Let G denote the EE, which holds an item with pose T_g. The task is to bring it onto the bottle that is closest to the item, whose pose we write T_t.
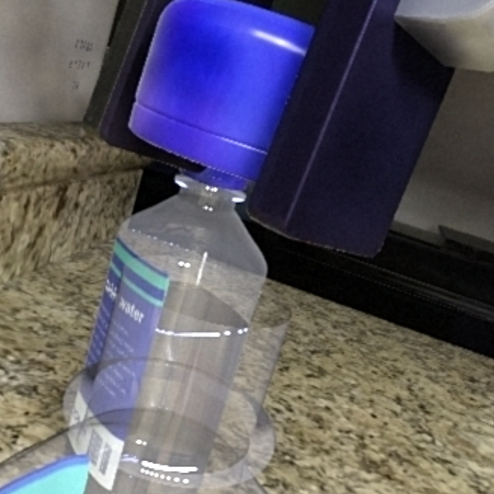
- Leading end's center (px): [234, 160]
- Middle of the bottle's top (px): [176, 400]
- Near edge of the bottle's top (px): [160, 456]
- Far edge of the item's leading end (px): [237, 151]
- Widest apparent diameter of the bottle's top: 200 px
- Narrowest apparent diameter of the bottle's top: 100 px
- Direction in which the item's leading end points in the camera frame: [-0.31, 0.93, 0.20]
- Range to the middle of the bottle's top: 10.3 cm
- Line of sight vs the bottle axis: 61°
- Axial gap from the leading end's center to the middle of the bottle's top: 38 mm
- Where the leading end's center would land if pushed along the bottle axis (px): [167, 394]
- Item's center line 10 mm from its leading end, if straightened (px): [254, 91]
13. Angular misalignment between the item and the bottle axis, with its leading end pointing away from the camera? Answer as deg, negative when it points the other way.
-1
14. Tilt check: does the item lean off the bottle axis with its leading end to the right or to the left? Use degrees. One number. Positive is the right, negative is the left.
-2
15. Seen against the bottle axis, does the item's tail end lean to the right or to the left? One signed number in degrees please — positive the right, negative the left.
2
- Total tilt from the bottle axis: 2°
